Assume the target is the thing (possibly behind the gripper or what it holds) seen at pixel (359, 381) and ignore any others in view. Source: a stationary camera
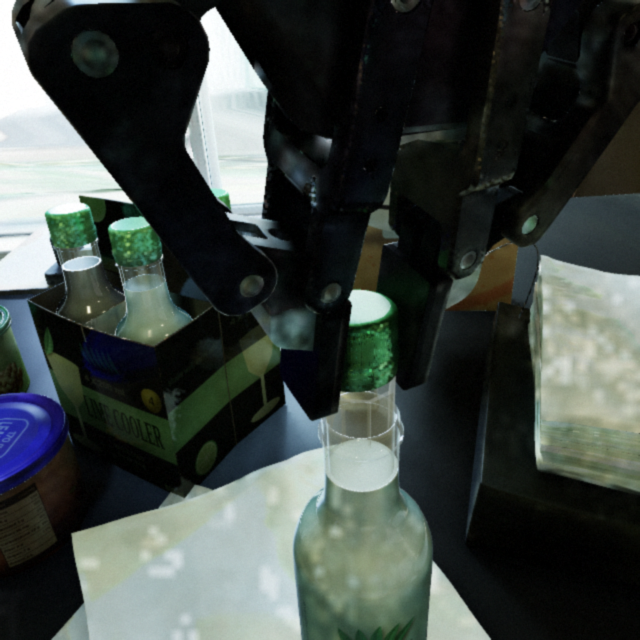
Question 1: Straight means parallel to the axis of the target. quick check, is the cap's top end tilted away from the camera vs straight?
yes
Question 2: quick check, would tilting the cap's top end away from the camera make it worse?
yes
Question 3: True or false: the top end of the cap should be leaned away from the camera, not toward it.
False
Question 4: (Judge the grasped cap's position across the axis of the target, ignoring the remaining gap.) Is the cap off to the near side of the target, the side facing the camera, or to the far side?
far
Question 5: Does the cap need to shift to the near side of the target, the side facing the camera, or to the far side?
near
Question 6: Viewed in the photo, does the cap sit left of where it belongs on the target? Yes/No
Yes
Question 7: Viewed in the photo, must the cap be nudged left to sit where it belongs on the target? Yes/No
No
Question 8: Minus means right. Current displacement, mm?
1.6 mm
